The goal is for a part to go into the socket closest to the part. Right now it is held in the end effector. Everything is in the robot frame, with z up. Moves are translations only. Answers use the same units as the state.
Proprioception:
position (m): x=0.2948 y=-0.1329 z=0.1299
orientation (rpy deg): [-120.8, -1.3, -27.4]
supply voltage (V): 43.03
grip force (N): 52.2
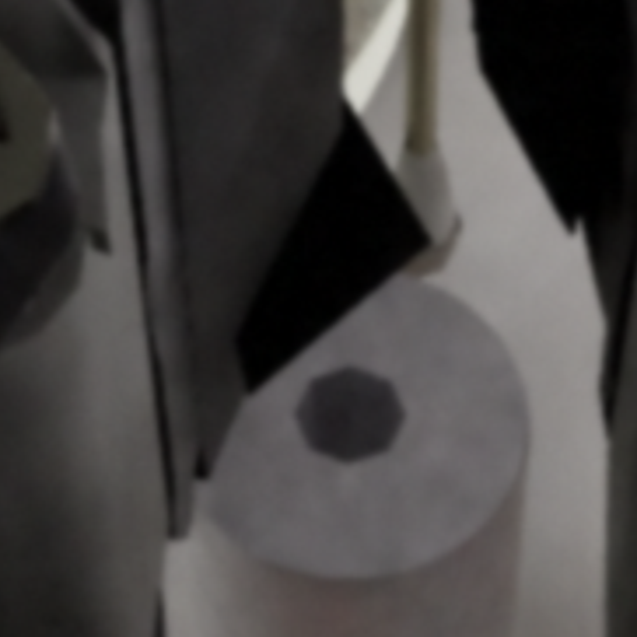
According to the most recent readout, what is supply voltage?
43.03 V
